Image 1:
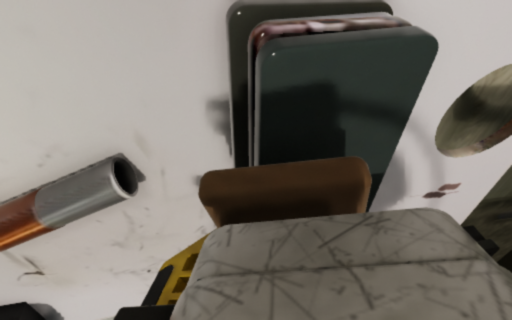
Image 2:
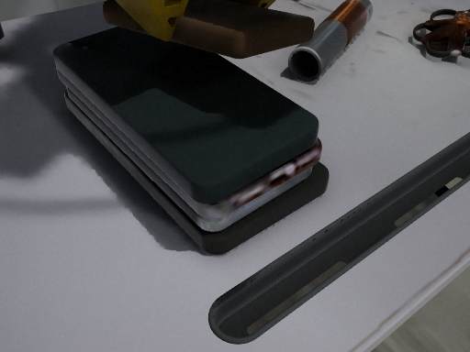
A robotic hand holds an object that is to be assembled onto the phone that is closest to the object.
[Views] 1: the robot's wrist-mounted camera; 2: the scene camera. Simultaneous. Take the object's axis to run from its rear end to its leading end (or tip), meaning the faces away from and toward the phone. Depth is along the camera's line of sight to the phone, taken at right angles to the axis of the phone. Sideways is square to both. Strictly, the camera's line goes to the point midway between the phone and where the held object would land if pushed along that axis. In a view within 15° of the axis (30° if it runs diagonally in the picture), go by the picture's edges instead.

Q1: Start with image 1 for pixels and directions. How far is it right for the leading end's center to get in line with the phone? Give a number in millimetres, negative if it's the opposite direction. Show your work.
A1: Leading end at (290, 219), phone at (324, 182)
Gap along the axis ≈ 18.7 mm
Pushed straight on, it lands at (280, 191)
Its miss has a component of 43.6 px left
Scale that way ≈ 1.87 px/mm
Offset = 43.6 / 1.87 = 23.3 mm
Final answer: 23.3

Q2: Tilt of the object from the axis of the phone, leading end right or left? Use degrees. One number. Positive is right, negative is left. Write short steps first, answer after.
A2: Leading end at (290, 219)
10 mm back along its center line: (292, 239)
If it were straight, that would be at (296, 237)
The difference has a component of 5.0 px left
At about 2.14 px/mm, that's 5.0 / 2.14 = 2.3 mm
Its rear end leans asin(2.3 / 10) = 13° that way, so its leading end points right
Final answer: 13

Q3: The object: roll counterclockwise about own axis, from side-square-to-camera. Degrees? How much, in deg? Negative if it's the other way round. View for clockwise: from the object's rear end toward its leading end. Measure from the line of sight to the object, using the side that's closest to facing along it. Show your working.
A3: Across its leading end, its midline runs from (229, 225) to (355, 214)
Square to the camera, that would run from (228, 223) to (355, 215)
So it's rolled about 3° counterclockwise
Final answer: 3

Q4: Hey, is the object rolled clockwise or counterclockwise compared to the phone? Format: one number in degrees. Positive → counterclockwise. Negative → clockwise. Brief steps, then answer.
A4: Across its leading end, its midline runs from (229, 225) to (355, 214)
Matched to the phone, that would run from (227, 219) to (353, 220)
So it's rolled about 12° counterclockwise
Final answer: 12

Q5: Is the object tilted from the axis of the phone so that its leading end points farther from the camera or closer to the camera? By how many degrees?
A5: Closer, 4°

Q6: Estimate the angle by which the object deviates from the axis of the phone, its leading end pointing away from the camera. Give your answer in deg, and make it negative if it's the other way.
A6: -4
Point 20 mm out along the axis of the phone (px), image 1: (339, 211)
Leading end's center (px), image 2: (206, 32)
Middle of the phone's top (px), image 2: (172, 80)
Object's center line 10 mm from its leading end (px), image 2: (207, 12)
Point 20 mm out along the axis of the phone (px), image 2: (169, 45)
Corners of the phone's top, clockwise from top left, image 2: (46, 46), (155, 13), (329, 122), (201, 190)
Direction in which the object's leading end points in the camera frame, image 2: [-0.06, 0.88, 0.48]
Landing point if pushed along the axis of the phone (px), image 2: (207, 64)

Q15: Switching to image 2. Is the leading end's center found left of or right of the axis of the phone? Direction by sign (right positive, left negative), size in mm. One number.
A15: 19.2

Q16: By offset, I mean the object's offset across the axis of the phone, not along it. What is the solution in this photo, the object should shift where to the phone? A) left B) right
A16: A
